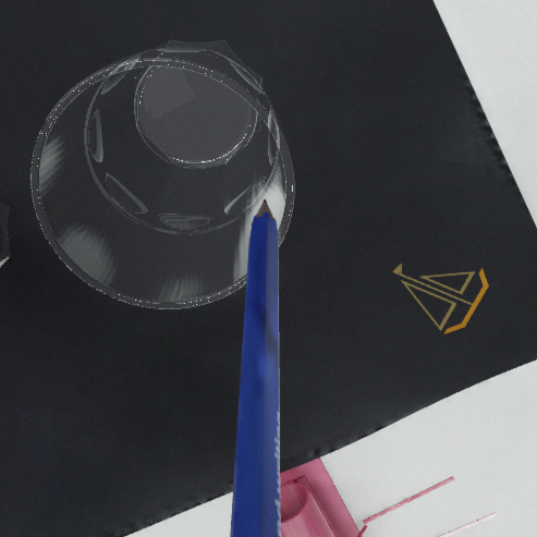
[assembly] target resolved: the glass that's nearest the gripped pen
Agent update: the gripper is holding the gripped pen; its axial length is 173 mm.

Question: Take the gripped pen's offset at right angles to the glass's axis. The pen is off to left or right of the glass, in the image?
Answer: Right

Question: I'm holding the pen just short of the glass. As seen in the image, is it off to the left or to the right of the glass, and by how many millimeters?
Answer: To the right, 30.0 mm

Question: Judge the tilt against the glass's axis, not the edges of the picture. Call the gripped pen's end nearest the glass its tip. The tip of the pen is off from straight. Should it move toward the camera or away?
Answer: away

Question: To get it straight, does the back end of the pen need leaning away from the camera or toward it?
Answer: Toward the camera

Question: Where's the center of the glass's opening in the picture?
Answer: (161, 190)

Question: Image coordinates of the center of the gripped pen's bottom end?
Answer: (264, 199)

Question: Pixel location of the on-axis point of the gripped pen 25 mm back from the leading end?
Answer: (263, 241)

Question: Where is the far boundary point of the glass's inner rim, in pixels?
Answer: (139, 300)

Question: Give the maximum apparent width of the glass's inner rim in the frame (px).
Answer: 249 px

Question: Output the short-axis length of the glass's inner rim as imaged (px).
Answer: 233 px

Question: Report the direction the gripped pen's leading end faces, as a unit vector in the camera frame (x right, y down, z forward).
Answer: [0.05, -0.39, 0.92]

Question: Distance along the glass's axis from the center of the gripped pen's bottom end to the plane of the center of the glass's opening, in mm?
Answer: 1.4 mm

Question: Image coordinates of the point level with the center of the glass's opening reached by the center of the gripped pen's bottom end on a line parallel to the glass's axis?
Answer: (264, 197)

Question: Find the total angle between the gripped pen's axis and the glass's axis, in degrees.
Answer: 6 deg
